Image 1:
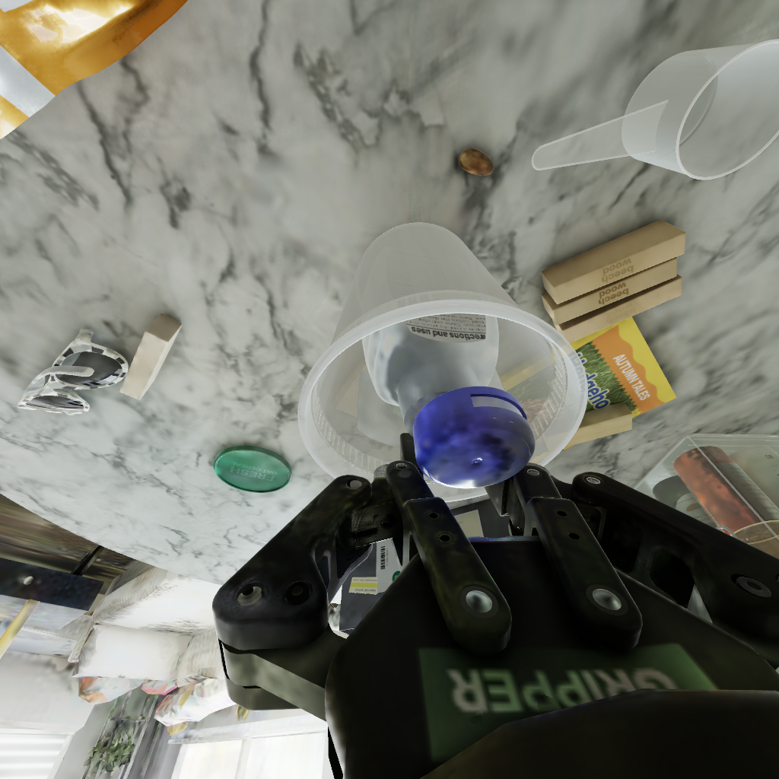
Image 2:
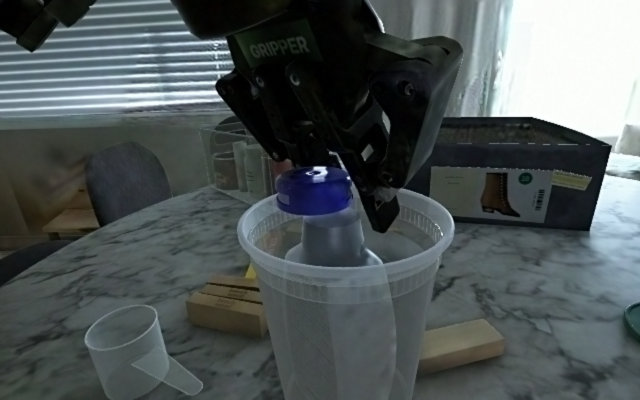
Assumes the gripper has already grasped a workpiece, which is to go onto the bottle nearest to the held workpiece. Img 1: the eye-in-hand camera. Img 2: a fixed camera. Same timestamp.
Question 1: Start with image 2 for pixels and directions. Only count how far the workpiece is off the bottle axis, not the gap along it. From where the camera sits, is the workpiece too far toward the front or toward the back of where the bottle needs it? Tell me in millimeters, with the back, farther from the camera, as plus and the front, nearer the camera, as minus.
+1.8 mm

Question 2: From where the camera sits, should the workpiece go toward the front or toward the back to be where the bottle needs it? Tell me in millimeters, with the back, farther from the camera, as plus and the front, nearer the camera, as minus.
-1.8 mm

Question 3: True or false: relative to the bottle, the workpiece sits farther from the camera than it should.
True

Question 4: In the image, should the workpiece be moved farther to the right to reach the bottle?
Yes
